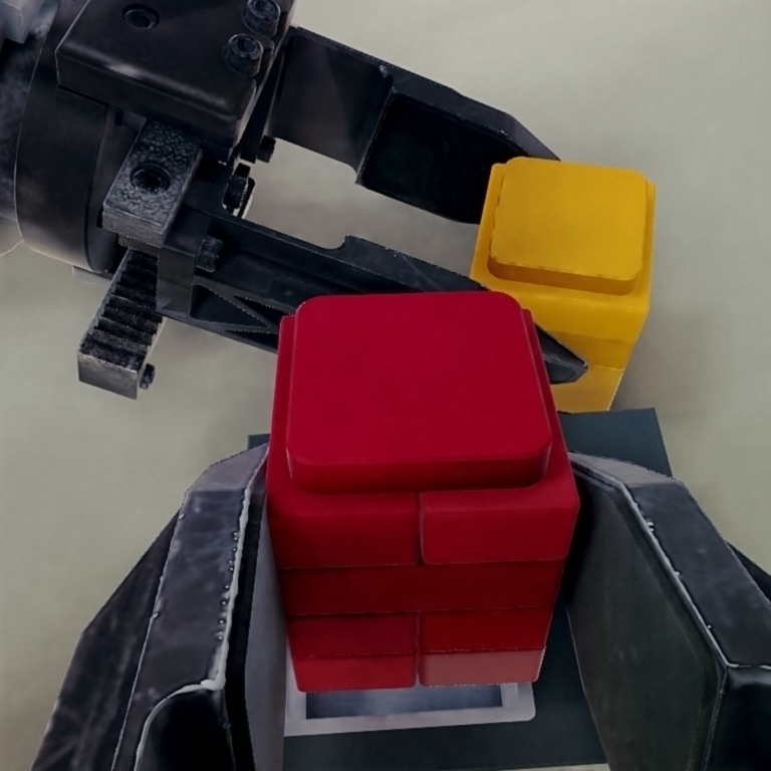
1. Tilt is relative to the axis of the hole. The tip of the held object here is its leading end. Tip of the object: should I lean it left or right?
Right.
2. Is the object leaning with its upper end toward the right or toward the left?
Its upper end is leaning toward the right.
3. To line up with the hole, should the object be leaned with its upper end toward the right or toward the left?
Its upper end should be leaned toward the left.
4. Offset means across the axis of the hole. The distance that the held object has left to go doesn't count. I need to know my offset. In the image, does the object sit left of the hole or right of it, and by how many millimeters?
Right of it, 2.3 mm
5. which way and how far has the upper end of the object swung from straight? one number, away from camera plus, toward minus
+15°
